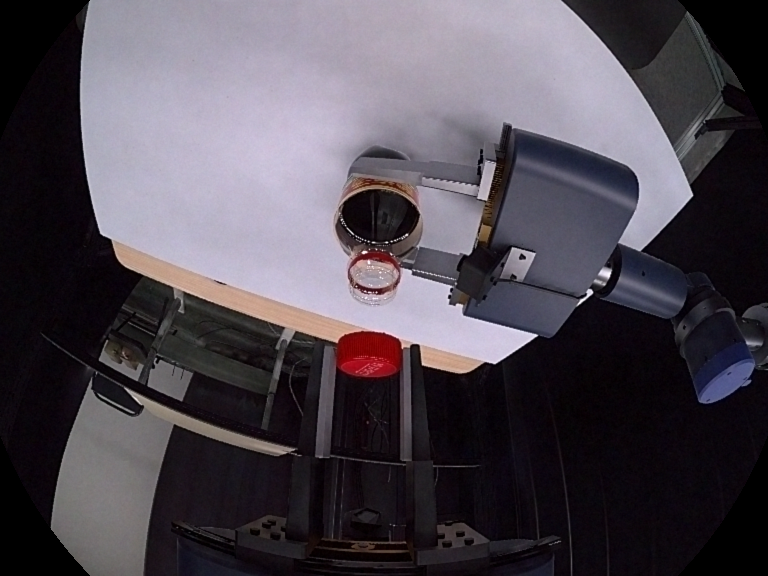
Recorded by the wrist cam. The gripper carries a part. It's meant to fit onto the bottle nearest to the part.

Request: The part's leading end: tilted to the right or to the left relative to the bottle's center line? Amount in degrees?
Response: Left, 1°
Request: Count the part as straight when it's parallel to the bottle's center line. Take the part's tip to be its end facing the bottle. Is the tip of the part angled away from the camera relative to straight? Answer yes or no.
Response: no
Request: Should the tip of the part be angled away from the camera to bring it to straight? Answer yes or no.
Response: yes
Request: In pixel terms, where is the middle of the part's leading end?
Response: [369, 343]
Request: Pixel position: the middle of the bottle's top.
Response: [372, 292]
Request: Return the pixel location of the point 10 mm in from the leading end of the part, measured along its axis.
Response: [368, 363]
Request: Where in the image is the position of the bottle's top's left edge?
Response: [349, 290]
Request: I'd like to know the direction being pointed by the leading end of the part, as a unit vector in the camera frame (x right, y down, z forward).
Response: [0.02, -0.83, 0.56]
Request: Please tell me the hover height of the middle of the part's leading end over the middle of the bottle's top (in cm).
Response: 3.23 cm
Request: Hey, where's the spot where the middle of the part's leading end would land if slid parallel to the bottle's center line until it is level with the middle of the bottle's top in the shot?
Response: [373, 291]
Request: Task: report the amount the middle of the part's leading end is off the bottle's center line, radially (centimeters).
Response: 0.05 cm
